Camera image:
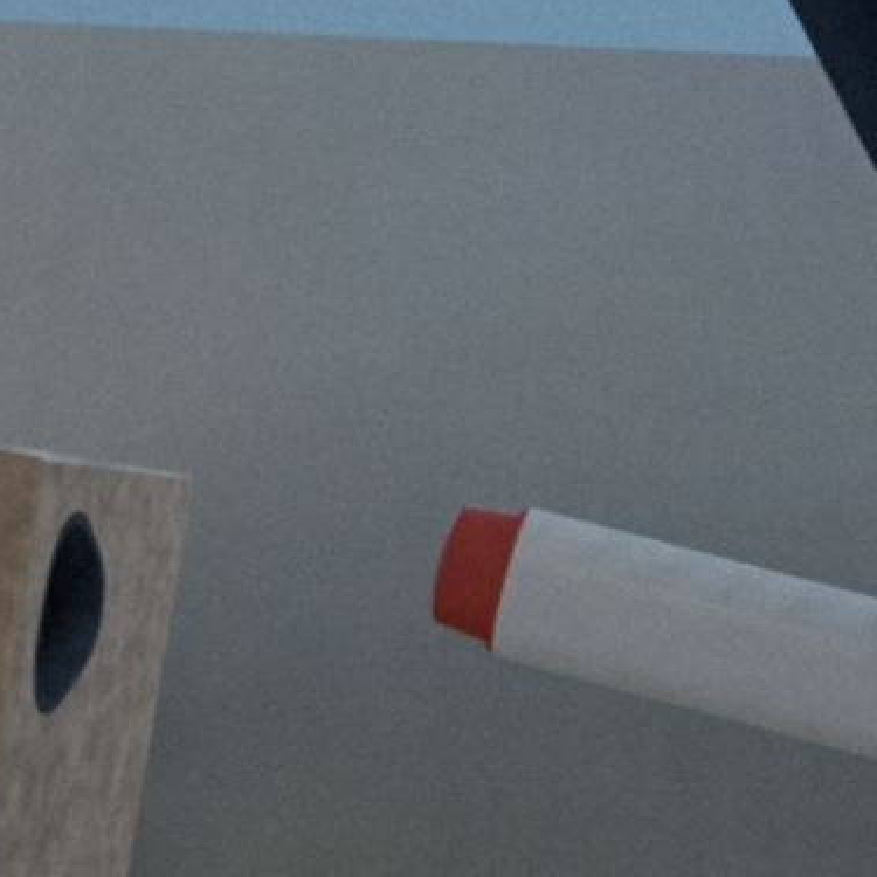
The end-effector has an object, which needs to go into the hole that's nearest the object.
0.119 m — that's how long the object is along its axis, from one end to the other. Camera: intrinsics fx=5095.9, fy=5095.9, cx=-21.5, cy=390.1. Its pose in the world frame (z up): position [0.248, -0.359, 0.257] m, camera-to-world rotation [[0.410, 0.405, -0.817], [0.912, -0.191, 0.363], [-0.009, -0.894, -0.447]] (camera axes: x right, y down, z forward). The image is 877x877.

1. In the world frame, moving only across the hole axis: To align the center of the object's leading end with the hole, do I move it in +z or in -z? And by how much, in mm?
-z, 6.6 mm
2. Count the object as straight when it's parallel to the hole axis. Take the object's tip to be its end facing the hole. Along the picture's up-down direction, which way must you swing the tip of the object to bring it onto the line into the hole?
Downward
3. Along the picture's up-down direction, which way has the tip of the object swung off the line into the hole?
Upward
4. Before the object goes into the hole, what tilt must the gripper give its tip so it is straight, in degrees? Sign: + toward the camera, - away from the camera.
-3°
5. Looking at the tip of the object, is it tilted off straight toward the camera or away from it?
Toward
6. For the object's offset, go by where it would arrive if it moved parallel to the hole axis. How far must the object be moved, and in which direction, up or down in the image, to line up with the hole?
9.6 mm down
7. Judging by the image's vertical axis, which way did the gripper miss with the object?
Up
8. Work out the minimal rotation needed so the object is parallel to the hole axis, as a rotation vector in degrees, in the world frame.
[4, -4, 0]
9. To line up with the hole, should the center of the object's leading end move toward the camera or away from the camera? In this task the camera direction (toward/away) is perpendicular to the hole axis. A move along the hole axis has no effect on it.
Toward
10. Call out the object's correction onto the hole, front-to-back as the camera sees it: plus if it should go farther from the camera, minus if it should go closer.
-3.4 mm
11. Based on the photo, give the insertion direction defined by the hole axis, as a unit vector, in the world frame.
[-0.71, -0.70, 0.00]
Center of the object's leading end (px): (446,562)
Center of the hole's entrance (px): (69,613)
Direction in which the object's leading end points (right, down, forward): [-0.93, -0.25, 0.29]
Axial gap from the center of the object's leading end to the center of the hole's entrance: 30.3 mm
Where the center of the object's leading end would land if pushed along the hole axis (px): (101,503)
